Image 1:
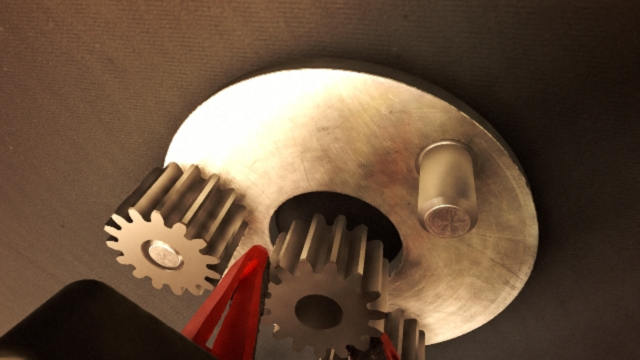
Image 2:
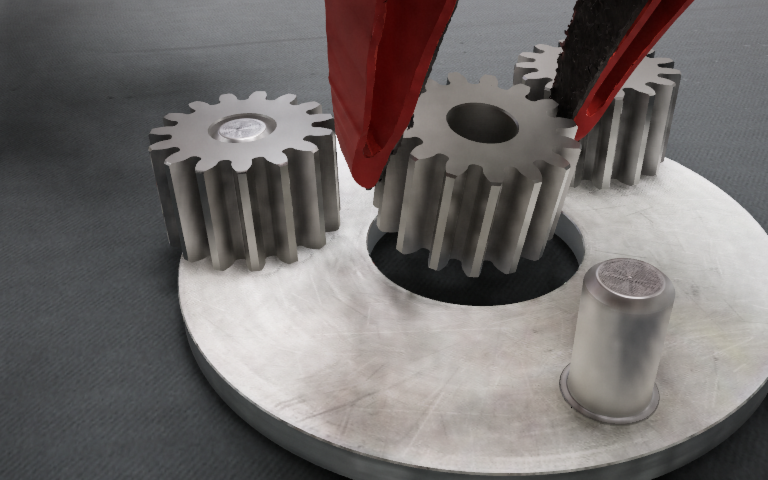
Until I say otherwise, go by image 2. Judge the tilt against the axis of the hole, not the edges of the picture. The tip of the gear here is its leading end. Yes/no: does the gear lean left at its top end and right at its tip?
no
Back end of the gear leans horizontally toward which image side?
Right
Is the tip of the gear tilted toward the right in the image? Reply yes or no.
no
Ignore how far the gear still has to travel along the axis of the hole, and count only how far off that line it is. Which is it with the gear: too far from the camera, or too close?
Too far from the camera, 1 mm.
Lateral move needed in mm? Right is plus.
3 mm
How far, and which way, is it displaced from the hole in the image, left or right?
3 mm left
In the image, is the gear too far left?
Yes
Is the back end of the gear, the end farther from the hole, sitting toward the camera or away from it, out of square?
Toward the camera
